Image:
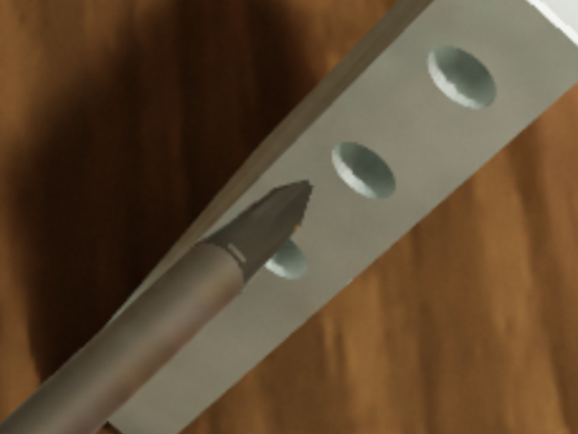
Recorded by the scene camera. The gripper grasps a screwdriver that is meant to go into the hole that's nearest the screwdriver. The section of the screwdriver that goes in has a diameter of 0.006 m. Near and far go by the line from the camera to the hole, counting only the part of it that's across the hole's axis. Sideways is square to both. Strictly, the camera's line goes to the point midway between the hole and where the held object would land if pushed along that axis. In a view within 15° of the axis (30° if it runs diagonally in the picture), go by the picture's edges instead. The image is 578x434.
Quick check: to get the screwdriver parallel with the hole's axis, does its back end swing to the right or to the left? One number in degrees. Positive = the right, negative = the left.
5

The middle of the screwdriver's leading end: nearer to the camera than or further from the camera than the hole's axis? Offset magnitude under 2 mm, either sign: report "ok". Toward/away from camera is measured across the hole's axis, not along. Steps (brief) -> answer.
Leading end at (307, 184), hole at (363, 170)
Gap along the axis ≈ 6.0 mm
Pushed straight in, it lands at (342, 143)
Its miss has a component of 7.7 px nearer to the camera
Scale that way ≈ 5.99 px/mm
Offset = 7.7 / 5.99 = 1.3 mm
=> ok

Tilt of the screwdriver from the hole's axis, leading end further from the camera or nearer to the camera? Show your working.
Leading end at (307, 184)
30 mm back along its center line: (115, 363)
If it were straight, that would be at (120, 411)
The difference has a component of 28.0 px nearer to the camera
At about 5.46 px/mm, that's 28.0 / 5.46 = 5.1 mm
Its back end leans asin(5.1 / 30) = 10° that way, so its leading end points further from the camera
=> Further

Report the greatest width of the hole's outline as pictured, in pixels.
75 px

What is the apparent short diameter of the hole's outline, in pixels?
41 px

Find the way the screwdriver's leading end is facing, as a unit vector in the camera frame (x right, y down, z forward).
[0.49, -0.52, 0.70]

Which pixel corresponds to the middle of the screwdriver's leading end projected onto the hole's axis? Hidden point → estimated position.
(329, 212)
